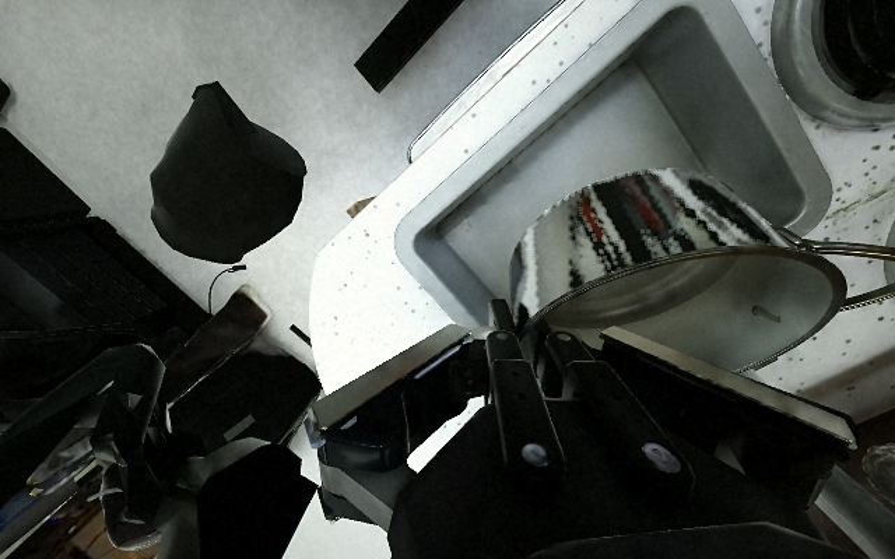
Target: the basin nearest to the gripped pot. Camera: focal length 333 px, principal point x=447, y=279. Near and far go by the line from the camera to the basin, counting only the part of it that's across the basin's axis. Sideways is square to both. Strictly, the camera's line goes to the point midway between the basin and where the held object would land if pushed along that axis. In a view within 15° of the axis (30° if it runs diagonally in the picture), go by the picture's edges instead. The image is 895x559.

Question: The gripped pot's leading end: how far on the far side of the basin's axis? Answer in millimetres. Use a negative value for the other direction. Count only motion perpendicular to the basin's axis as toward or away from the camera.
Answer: -3.7

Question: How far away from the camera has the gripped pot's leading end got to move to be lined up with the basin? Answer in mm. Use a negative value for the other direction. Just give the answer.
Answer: 3.7

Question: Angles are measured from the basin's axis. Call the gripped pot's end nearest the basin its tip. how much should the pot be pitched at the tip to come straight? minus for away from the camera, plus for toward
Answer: -22°

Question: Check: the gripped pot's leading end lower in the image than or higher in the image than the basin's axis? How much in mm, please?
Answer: Lower, 8.2 mm

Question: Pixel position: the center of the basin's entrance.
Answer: x=595, y=227

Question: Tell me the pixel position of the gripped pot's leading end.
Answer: x=610, y=252

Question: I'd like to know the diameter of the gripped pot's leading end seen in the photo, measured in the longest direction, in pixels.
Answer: 207 px

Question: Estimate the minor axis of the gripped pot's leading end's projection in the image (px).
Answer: 117 px

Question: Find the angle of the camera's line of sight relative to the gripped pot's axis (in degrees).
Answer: 52 degrees

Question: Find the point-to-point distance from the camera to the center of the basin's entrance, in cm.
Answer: 26.0 cm

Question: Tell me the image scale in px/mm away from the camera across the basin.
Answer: 1.4

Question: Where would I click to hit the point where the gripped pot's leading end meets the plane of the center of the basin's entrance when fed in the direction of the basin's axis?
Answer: x=584, y=234

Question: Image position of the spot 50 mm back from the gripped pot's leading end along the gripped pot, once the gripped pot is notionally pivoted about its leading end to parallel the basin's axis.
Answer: x=652, y=281
